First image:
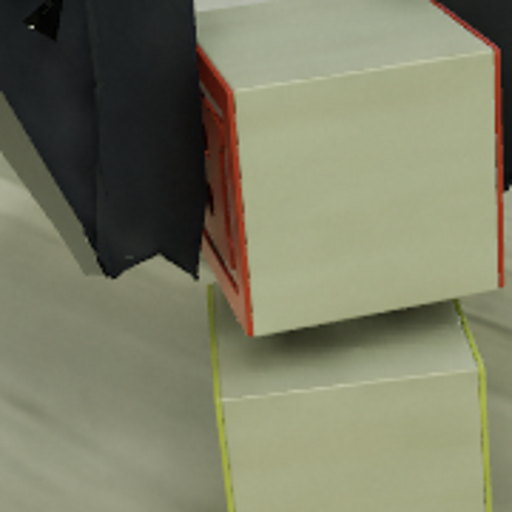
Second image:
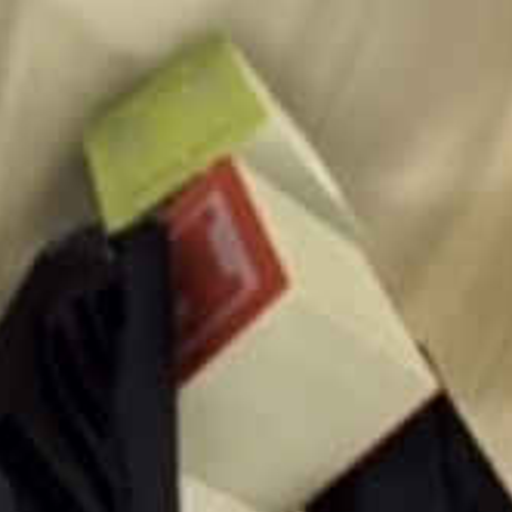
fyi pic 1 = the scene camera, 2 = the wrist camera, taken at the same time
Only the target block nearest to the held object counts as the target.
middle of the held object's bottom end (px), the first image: (341, 261)
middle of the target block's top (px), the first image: (336, 321)
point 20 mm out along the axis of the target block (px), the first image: (322, 167)
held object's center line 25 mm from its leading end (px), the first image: (329, 63)
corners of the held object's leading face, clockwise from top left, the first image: (192, 235), (419, 195), (505, 290), (248, 339)
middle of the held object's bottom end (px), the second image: (229, 270)
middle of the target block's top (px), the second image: (244, 237)
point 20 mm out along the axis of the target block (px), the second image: (283, 326)
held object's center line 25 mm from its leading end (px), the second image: (277, 392)
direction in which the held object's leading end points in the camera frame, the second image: [-0.22, -0.49, 0.84]
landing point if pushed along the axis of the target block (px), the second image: (219, 245)
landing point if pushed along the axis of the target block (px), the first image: (345, 305)
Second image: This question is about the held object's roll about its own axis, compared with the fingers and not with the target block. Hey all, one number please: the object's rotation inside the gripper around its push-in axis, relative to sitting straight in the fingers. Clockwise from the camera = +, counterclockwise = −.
8°
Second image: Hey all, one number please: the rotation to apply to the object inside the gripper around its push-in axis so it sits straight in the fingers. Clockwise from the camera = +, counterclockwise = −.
-8°
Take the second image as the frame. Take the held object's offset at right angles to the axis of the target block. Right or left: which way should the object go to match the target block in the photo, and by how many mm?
Right, 3.9 mm
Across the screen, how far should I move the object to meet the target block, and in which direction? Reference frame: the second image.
3.9 mm to the right
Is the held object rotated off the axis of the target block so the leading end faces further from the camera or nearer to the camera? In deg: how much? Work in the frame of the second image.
further, 1 deg
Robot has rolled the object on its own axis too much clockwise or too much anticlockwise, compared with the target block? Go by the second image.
anticlockwise
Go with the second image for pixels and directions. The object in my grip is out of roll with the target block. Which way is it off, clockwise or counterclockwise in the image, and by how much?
Counterclockwise, by 11°.
